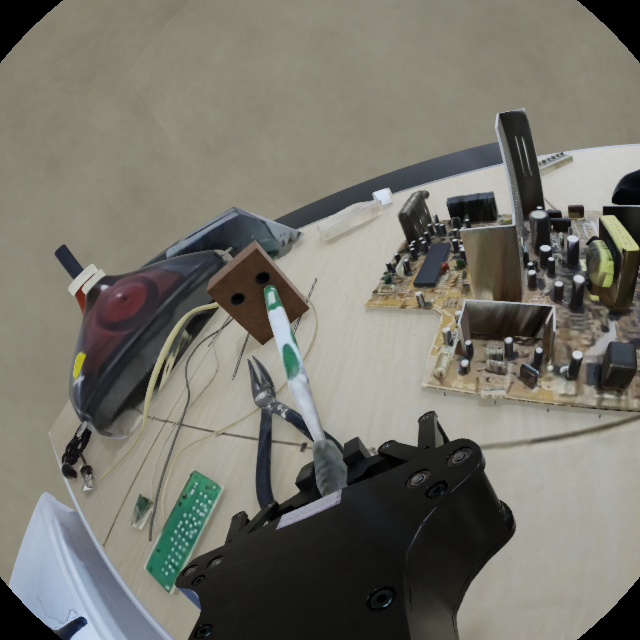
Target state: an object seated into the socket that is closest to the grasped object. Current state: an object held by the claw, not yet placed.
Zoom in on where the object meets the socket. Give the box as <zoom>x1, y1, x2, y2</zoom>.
<zoom>220, 250, 320, 350</zoom>
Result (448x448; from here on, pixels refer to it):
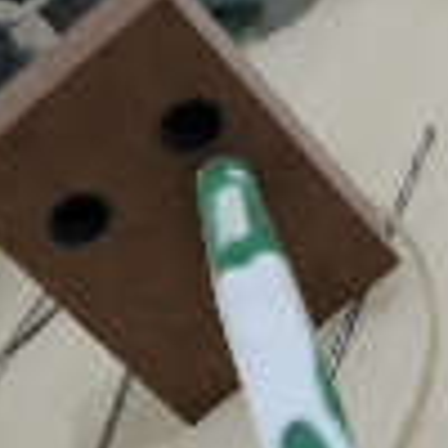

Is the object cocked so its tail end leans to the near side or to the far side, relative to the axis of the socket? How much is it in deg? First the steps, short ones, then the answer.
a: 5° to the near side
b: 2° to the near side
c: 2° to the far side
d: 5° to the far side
If it were straight, the object would be seen about 23° from end-on
It's seen about 28° from end-on
Its tail end leans 28 - 23 = 5° to the far side, so its leading end points to the near side
Answer: d

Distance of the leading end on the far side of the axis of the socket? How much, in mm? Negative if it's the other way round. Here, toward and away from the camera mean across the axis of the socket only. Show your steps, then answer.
Leading end at (222,177), socket at (190,126)
Gap along the axis ≈ 11.1 mm
Pushed straight in, it lands at (216,157)
Its miss has a component of 36.2 px to the far side
Scale that way ≈ 4.58 px/mm
Offset = 36.2 / 4.58 = 7.9 mm
Answer: +7.9

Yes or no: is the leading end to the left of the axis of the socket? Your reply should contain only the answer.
No

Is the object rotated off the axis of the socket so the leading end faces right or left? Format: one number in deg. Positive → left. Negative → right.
+1

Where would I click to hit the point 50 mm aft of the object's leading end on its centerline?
(263,313)

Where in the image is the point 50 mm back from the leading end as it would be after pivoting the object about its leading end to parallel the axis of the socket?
(252,293)

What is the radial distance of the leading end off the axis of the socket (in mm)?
8.7 mm
